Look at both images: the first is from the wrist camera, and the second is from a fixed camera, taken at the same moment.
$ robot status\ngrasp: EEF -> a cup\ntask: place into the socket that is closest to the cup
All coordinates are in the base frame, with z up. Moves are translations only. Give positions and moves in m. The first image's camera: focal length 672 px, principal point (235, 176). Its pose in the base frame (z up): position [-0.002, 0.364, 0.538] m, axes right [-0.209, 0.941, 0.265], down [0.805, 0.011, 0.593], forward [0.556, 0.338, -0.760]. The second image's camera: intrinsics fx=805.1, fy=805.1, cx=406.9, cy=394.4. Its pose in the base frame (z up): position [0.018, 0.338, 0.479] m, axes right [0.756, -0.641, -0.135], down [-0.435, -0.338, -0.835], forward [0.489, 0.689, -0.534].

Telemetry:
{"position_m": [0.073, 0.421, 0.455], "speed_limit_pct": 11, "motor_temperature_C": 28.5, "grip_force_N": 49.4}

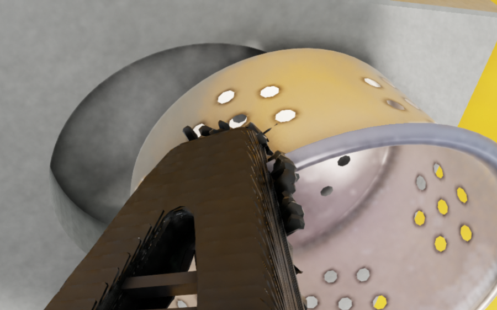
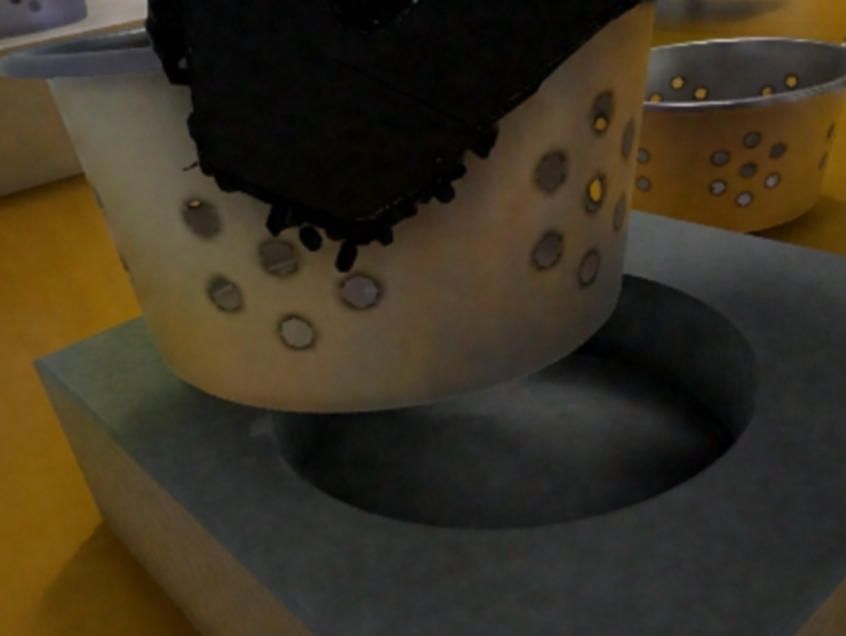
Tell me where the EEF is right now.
[0.073, 0.421, 0.455]

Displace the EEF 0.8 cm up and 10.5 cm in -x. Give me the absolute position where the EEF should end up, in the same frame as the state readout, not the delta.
[-0.032, 0.421, 0.463]
